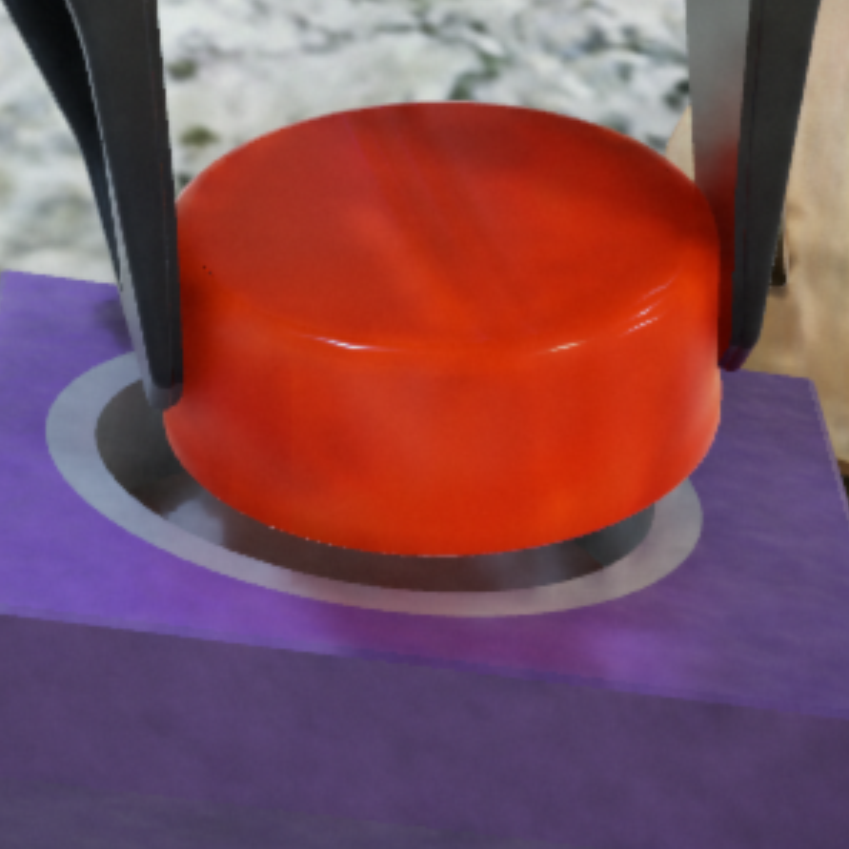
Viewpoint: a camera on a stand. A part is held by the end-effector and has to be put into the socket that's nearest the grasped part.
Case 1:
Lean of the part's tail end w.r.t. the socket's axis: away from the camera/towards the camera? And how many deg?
Towards, 8.6 degrees

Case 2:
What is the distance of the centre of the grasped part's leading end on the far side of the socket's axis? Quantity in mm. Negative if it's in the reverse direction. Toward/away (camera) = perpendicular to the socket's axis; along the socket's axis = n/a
2

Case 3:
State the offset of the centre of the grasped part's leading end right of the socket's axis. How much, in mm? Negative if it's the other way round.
6

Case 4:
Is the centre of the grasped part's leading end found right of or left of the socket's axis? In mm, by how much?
Right, 6 mm

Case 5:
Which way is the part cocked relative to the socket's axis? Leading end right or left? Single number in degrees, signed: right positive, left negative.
9.0

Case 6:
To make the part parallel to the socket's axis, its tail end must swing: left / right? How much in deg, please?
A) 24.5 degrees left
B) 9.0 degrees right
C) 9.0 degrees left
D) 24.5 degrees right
B

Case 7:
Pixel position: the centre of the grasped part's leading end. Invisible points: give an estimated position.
(443, 407)

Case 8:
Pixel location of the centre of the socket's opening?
(377, 465)

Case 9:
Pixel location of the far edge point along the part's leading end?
(457, 273)

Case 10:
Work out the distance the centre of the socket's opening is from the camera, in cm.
39.7 cm

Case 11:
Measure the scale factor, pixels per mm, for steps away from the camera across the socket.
3.9

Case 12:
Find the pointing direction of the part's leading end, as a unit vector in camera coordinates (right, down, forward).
[-0.01, 0.86, 0.51]

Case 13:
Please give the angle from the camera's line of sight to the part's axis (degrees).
59.3 degrees

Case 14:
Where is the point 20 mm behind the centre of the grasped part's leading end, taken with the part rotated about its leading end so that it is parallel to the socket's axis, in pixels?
(473, 226)

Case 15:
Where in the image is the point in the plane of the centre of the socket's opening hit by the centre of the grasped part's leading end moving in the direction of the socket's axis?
(433, 465)
